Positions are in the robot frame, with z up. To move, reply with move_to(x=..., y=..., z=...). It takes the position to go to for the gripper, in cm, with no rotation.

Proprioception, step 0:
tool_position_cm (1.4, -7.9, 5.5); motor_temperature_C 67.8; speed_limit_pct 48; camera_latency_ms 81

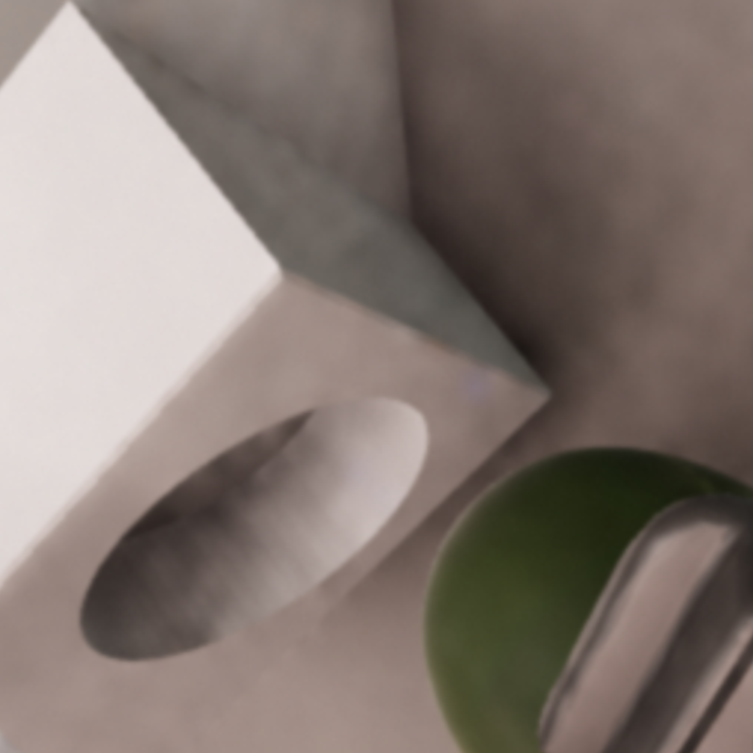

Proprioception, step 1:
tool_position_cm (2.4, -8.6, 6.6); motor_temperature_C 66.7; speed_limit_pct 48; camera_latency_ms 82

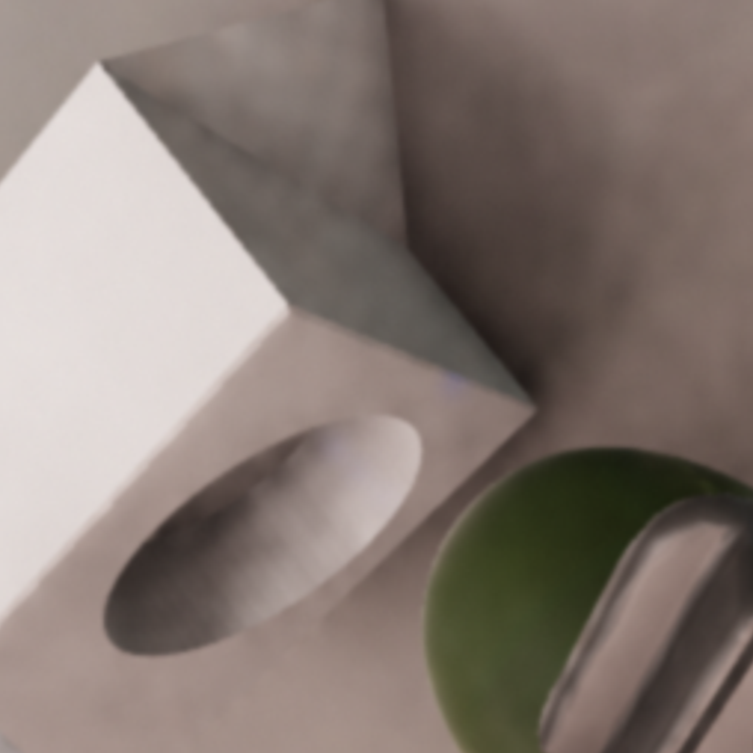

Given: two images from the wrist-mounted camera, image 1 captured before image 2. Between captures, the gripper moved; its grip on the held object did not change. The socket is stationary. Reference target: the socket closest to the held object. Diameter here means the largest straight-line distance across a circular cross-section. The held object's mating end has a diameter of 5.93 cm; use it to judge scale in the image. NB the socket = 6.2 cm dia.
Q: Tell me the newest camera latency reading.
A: 82 ms
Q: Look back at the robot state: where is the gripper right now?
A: (2.4, -8.6, 6.6)
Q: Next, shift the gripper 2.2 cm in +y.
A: move_to(x=2.4, y=-6.4, z=6.6)
